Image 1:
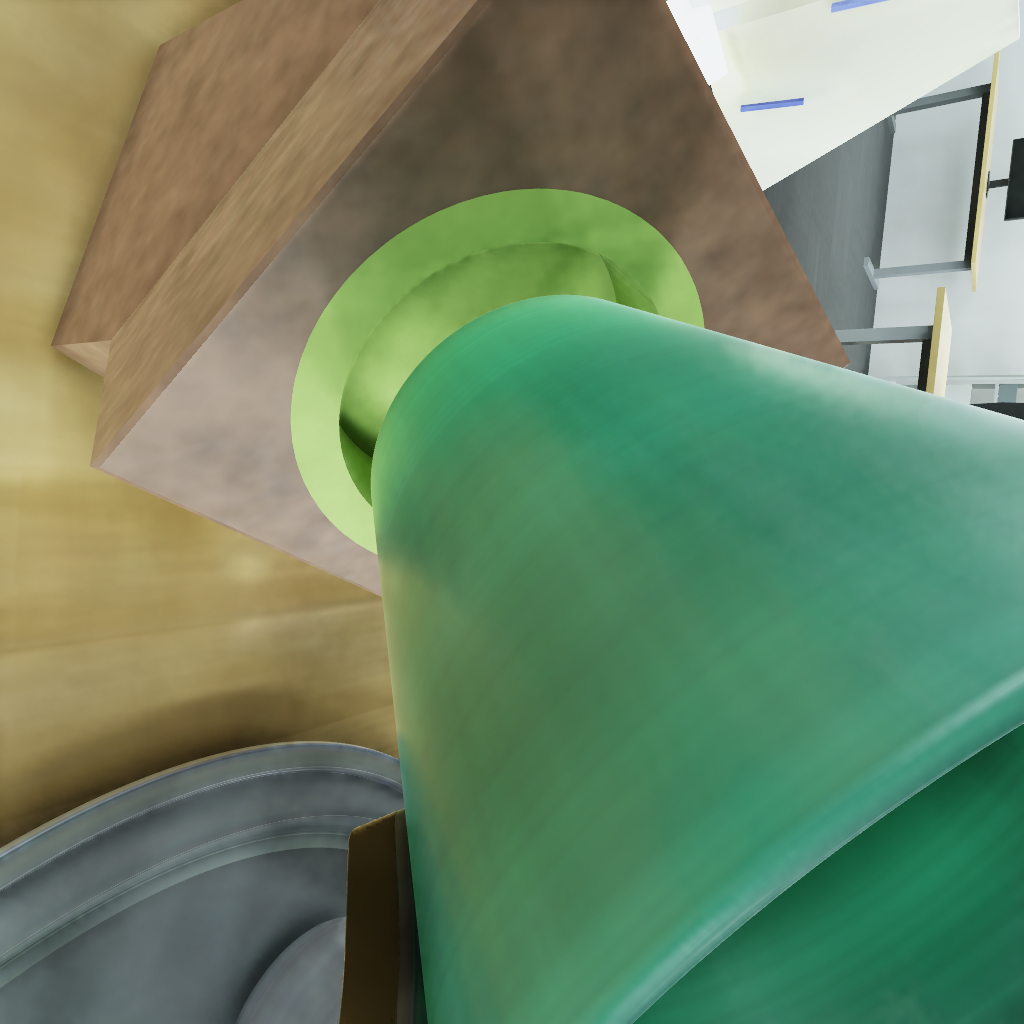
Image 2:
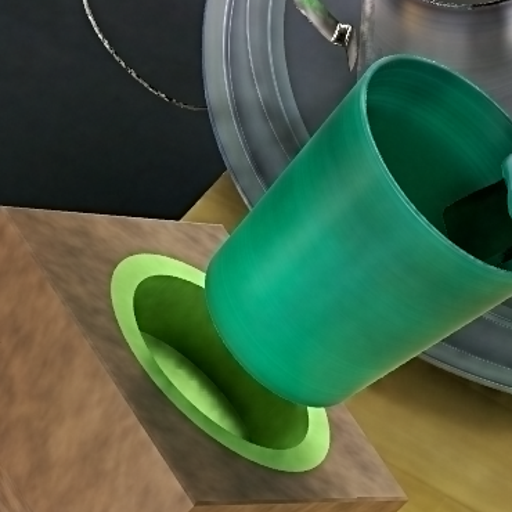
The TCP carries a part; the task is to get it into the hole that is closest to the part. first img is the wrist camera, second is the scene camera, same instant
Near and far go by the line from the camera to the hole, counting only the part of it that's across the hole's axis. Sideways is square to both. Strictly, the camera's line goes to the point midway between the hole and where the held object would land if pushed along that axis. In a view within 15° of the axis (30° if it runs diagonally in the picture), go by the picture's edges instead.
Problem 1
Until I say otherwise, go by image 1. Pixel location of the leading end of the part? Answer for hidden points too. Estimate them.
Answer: [538, 463]

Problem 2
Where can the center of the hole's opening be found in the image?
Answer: [514, 415]

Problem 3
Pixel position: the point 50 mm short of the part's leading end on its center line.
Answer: [709, 671]

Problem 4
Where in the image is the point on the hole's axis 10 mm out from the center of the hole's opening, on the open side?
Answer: [532, 445]

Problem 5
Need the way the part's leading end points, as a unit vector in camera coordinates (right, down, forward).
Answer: [-0.34, -0.50, 0.80]

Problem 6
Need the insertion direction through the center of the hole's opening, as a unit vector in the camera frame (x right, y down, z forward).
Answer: [-0.33, -0.63, 0.70]

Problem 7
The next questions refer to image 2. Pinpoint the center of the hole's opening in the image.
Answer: [222, 361]

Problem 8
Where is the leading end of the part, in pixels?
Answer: [277, 329]

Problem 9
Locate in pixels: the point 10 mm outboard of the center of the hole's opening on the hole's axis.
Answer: [243, 339]

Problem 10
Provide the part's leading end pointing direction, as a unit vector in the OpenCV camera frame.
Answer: [-0.63, 0.55, 0.55]

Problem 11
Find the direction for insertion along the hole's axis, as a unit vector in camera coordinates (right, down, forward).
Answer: [-0.64, 0.64, 0.42]

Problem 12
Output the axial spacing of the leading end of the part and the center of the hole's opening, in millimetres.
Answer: 21.2 mm

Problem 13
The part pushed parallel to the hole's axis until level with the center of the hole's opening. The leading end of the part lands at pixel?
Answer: [230, 376]

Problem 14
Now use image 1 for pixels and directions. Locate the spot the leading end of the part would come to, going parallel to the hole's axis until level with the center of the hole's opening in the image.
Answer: [498, 397]

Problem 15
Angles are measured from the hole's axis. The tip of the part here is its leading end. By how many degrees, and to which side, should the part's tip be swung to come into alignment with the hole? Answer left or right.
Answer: 4 degrees, right

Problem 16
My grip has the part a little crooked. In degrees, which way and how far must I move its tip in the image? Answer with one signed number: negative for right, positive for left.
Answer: -4°

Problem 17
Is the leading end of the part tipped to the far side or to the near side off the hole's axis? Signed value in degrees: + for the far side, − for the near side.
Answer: 8

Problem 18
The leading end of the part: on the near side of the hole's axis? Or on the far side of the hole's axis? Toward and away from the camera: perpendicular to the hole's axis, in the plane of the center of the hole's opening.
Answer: near side
